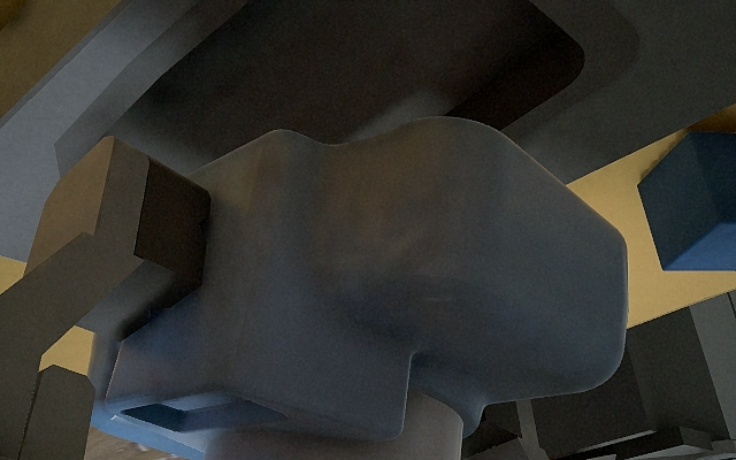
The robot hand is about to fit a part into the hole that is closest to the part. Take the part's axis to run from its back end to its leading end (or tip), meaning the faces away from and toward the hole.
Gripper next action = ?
Tilt the part's back end 14° to the right, pivoting on its leading end. Move the part 0.8 mm to the left. Then push it straight in.
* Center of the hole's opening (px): [315, 129]
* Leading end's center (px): [330, 238]
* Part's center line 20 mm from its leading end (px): [309, 355]
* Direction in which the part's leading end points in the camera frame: [0.14, -0.87, 0.47]
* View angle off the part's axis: 63°
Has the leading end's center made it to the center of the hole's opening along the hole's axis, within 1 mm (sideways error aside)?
No
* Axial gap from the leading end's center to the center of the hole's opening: 21.9 mm
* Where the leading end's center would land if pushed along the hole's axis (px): [319, 128]
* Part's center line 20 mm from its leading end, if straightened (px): [341, 356]
